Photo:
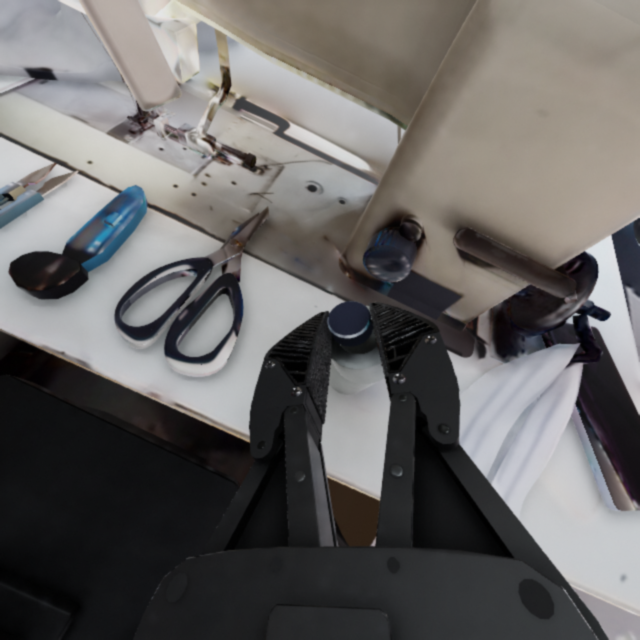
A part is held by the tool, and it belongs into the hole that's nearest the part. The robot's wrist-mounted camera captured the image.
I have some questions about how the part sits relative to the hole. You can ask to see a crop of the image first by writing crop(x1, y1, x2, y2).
crop(300, 290, 400, 390)
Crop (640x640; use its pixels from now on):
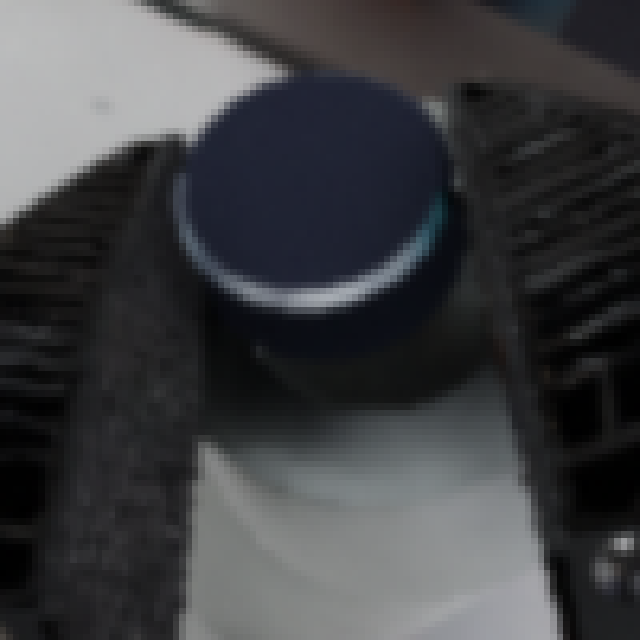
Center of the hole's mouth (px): [379, 288]
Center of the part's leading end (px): [332, 249]
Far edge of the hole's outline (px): [343, 179]
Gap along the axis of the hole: 6.3 mm
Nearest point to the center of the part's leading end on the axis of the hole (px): [369, 257]
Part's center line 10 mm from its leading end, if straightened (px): [314, 194]
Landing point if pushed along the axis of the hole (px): [342, 280]
